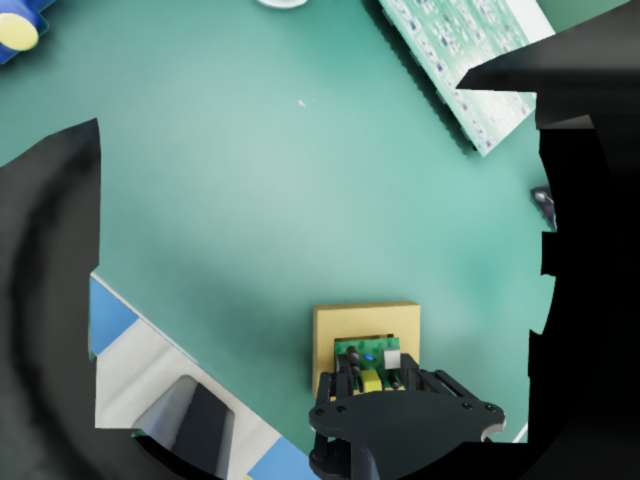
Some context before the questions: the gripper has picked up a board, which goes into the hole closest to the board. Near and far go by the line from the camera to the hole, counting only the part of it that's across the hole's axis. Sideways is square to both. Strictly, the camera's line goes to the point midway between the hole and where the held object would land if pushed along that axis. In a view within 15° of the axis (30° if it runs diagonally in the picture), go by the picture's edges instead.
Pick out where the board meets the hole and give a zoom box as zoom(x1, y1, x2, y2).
zoom(300, 310, 410, 420)
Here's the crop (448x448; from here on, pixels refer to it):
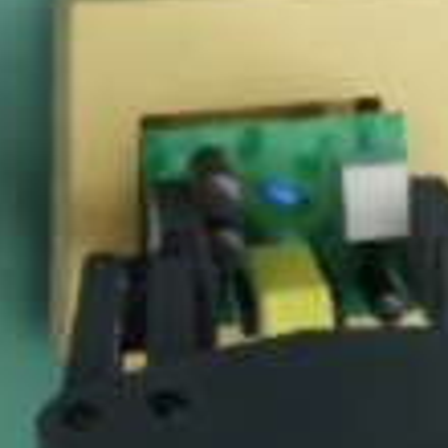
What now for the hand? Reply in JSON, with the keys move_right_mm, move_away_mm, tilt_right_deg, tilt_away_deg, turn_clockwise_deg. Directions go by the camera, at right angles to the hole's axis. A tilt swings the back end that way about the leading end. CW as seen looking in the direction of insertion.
{"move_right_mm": -0.2, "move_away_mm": 0.5, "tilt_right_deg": 7, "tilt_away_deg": 9, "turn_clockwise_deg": 4}
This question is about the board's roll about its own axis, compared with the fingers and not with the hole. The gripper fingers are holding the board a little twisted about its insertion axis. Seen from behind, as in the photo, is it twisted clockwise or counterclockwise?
Counterclockwise
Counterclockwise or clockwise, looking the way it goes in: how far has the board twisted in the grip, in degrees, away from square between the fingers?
counterclockwise, 3 degrees
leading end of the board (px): [277, 218]
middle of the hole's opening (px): [262, 202]
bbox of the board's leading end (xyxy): [140, 110, 414, 328]
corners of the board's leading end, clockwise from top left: [140, 128], [402, 110], [414, 309], [152, 328]
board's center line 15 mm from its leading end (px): [296, 258]
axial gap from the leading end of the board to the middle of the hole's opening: 8 mm
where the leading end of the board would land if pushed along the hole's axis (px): [261, 199]
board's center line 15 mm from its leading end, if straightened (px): [313, 261]
